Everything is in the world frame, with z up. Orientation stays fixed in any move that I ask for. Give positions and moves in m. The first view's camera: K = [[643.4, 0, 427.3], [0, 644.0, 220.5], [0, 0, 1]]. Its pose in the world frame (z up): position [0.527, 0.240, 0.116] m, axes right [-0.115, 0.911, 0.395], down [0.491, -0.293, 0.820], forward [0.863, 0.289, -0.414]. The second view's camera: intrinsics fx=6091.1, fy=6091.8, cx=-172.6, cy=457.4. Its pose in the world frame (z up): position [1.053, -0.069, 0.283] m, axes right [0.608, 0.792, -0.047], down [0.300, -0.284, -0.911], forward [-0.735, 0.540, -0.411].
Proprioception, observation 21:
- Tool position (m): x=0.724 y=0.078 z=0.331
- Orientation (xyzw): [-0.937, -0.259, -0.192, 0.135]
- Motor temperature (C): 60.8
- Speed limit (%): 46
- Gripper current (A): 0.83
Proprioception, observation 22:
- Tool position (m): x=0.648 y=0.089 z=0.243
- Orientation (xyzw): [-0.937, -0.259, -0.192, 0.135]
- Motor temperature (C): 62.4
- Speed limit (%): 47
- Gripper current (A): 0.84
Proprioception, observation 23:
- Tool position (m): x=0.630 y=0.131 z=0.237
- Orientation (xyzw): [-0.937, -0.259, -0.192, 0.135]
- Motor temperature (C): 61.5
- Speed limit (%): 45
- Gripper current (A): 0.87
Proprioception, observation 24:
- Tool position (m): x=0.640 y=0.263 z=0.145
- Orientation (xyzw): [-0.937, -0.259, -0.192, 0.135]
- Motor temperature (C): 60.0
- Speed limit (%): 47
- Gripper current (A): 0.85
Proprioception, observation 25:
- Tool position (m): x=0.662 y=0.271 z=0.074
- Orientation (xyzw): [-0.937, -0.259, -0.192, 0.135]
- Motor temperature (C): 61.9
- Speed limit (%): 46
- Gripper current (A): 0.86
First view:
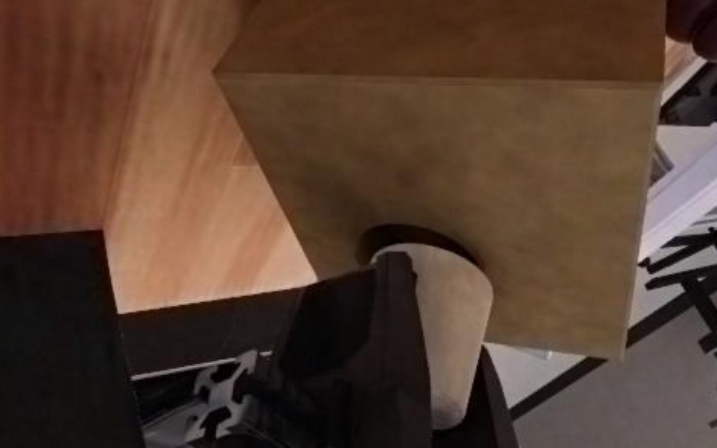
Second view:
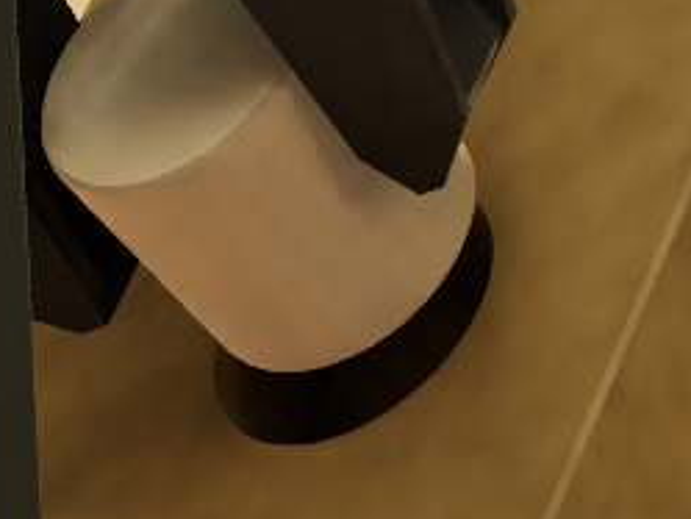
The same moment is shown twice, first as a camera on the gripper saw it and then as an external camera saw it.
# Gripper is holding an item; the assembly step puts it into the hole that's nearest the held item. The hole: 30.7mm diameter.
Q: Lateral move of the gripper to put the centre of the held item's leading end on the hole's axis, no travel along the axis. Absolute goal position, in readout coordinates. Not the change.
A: x=0.664 y=0.267 z=0.071
